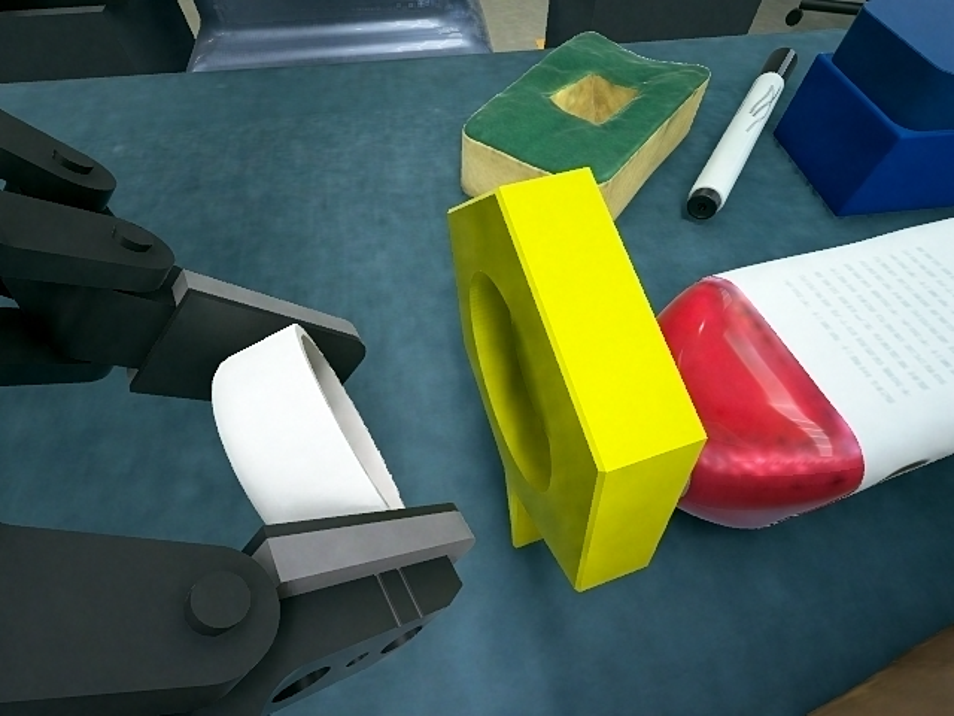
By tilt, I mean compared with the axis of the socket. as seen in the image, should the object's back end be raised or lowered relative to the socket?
it should be raised.
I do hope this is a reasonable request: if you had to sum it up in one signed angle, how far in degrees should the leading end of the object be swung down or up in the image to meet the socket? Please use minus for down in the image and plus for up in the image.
-13°
